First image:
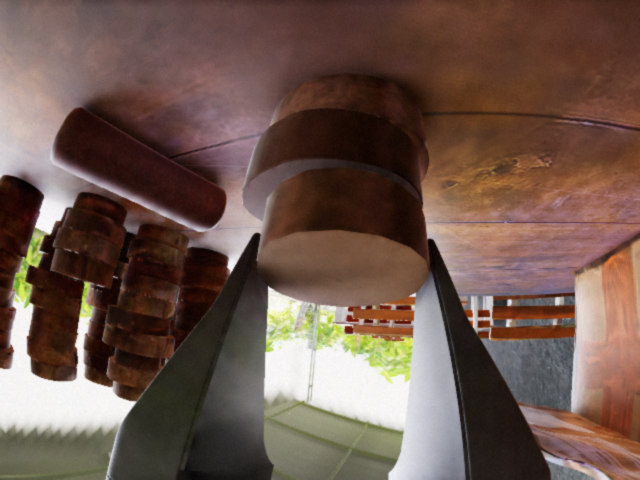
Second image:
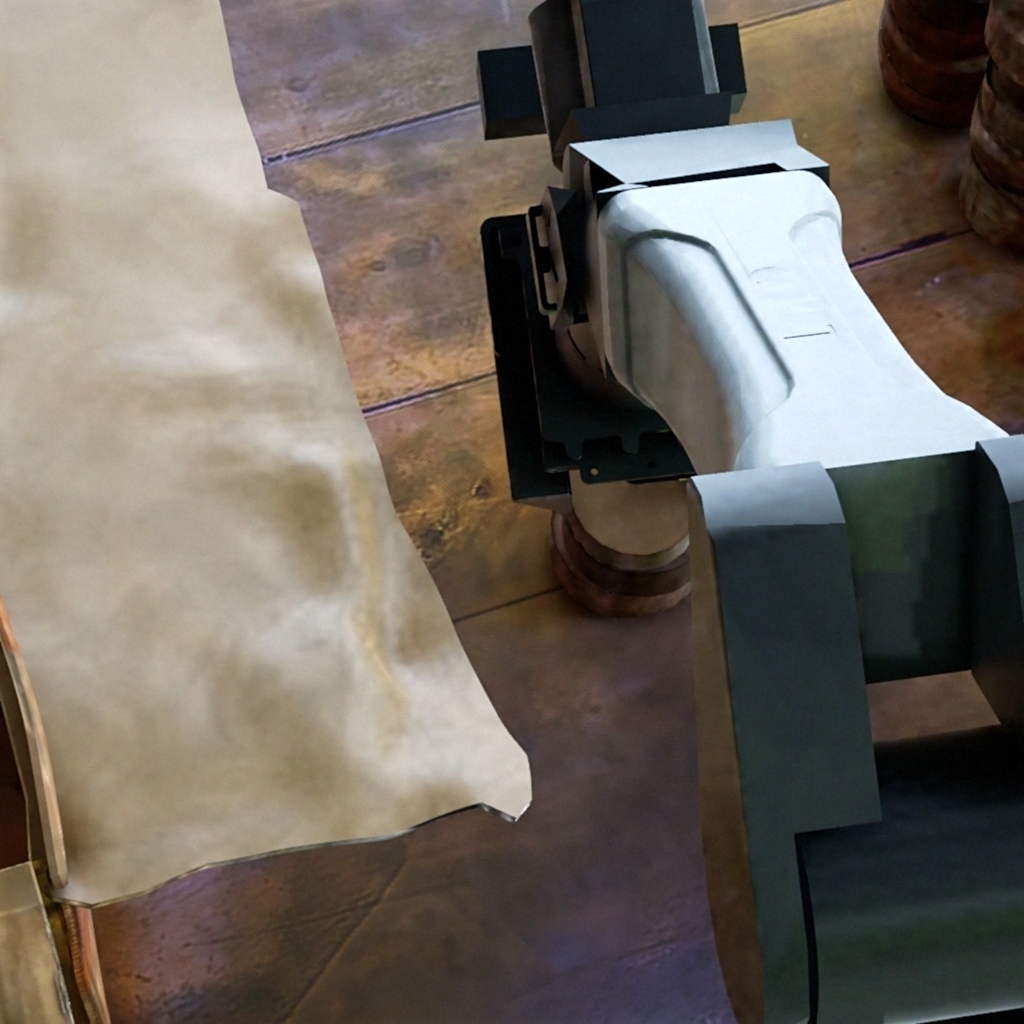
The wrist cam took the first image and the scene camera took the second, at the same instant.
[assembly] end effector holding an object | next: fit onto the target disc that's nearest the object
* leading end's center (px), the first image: (343, 226)
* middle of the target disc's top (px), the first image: (334, 213)
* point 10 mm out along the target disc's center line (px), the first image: (332, 240)
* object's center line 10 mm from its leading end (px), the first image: (342, 254)
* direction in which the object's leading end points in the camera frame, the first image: [0.08, -0.87, 0.48]
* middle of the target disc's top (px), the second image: (639, 500)
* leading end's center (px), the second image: (633, 504)
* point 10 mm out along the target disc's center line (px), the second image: (641, 486)
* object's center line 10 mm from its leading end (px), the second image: (634, 494)
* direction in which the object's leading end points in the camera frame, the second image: [0.00, 0.37, 0.93]
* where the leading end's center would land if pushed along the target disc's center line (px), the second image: (632, 513)
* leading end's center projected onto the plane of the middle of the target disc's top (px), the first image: (345, 207)

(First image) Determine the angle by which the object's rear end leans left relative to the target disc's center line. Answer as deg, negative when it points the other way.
-1

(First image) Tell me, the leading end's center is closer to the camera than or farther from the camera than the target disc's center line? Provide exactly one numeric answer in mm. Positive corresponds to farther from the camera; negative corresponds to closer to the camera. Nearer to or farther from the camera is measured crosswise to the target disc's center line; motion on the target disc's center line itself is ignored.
-6

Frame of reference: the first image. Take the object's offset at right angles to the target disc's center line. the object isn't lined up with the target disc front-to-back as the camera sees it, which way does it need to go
back, away from the camera

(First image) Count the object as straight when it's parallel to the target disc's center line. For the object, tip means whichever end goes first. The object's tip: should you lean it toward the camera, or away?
toward

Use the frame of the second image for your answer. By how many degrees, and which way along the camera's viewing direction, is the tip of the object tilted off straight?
10° away from the camera

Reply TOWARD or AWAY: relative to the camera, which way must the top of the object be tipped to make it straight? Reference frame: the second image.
AWAY
